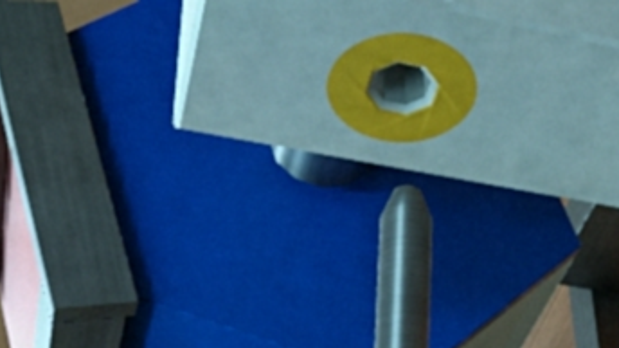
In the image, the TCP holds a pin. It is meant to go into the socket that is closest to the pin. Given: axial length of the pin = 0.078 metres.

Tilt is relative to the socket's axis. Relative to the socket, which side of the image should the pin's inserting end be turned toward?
Left
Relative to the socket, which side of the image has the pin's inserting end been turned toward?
Right
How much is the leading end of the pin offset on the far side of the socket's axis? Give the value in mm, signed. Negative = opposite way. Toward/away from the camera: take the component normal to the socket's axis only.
-7.9
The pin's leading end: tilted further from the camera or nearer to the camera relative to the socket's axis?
nearer
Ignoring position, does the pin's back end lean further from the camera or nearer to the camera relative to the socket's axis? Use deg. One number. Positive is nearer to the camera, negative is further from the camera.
-15
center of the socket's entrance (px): [402, 90]
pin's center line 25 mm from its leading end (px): [402, 340]
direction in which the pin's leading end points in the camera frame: [0.00, -0.95, 0.31]
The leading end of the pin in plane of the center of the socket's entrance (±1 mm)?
no
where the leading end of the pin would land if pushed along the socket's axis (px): [401, 55]
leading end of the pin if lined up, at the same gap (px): [408, 223]
